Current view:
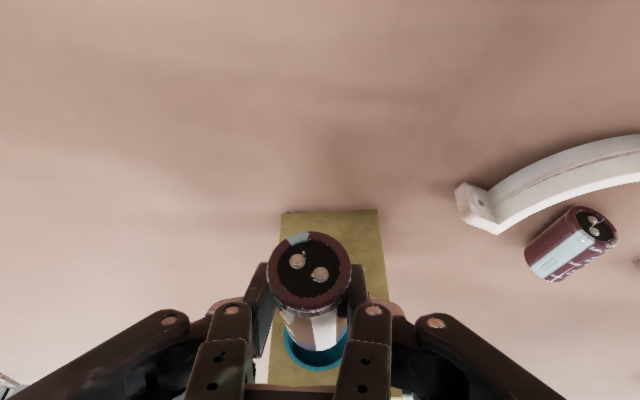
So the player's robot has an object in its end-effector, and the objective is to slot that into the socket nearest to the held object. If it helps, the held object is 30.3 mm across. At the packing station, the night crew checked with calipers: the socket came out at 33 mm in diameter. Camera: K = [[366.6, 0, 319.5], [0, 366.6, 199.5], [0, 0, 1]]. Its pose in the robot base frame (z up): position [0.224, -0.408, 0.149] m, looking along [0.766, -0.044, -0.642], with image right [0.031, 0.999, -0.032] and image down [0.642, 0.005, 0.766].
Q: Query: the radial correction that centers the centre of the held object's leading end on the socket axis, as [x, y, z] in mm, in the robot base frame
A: [0.0, 0.1, 1.9]
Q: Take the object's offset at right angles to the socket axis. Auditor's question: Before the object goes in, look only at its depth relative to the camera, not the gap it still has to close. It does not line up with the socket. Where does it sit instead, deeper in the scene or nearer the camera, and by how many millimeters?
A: Deeper in the scene, 1.9 mm
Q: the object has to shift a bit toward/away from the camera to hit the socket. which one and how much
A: toward, 1.9 mm
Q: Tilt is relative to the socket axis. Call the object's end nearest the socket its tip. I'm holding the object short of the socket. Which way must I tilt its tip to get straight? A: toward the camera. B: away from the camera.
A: A
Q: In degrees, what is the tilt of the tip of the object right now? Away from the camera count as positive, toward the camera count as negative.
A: +6°
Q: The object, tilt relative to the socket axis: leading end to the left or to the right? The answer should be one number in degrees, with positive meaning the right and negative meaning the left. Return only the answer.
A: -1
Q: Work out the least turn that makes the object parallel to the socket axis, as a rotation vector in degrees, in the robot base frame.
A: [0, -5, 2]
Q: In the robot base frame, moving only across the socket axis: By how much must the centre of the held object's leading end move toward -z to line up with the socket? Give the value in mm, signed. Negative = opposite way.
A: -1.9
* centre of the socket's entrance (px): [319, 332]
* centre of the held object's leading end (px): [316, 319]
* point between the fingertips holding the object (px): [315, 285]
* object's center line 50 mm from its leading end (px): [310, 278]
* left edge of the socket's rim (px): [287, 340]
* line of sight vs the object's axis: 17°
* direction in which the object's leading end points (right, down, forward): [0.04, 0.57, 0.82]
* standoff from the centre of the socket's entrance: 13.1 mm
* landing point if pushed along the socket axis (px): [319, 329]
